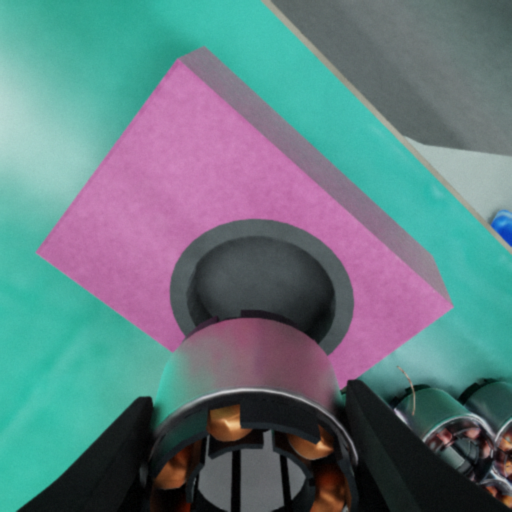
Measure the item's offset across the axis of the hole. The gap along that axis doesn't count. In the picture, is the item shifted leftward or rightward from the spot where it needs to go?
It's shifted rightward.
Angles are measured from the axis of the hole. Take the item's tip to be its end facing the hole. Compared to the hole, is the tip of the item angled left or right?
Left.
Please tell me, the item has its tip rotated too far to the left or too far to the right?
Too far to the left.
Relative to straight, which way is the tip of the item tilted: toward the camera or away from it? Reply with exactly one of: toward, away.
away
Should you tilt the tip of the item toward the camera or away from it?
toward
